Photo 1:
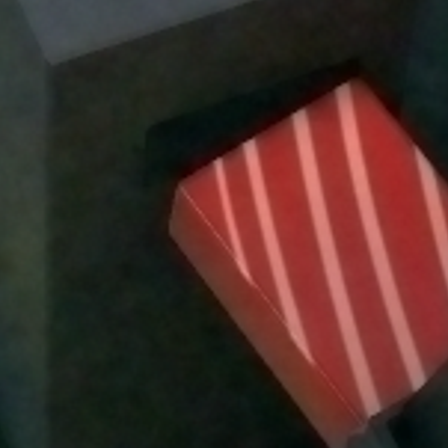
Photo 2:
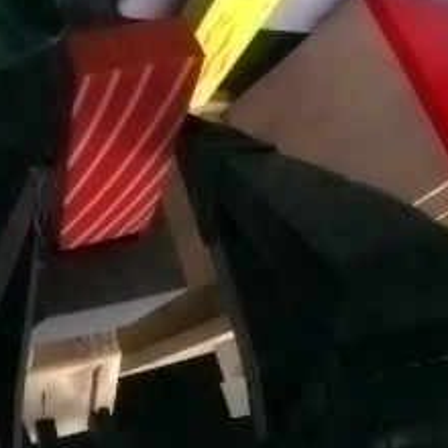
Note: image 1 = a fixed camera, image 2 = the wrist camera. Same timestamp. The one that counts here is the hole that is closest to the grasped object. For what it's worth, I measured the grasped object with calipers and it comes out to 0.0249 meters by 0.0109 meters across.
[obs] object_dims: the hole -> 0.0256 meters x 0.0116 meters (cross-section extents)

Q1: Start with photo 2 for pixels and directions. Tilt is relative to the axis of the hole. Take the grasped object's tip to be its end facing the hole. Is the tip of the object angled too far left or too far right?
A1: Too far right

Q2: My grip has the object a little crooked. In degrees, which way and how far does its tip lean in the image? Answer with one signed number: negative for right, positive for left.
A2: -14°

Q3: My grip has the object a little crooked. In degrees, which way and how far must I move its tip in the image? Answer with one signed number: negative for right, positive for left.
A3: 14°

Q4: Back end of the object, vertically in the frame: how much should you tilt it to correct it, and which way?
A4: 3°, down

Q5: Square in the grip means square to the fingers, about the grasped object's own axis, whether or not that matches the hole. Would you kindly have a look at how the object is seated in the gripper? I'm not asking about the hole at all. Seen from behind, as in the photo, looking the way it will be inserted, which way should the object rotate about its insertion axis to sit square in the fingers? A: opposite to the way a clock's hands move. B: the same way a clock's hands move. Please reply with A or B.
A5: B

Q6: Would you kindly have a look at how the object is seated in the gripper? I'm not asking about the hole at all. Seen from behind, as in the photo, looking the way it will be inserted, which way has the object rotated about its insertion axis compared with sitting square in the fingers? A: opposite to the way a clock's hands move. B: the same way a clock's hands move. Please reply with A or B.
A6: A

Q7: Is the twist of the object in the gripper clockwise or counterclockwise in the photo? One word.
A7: counterclockwise
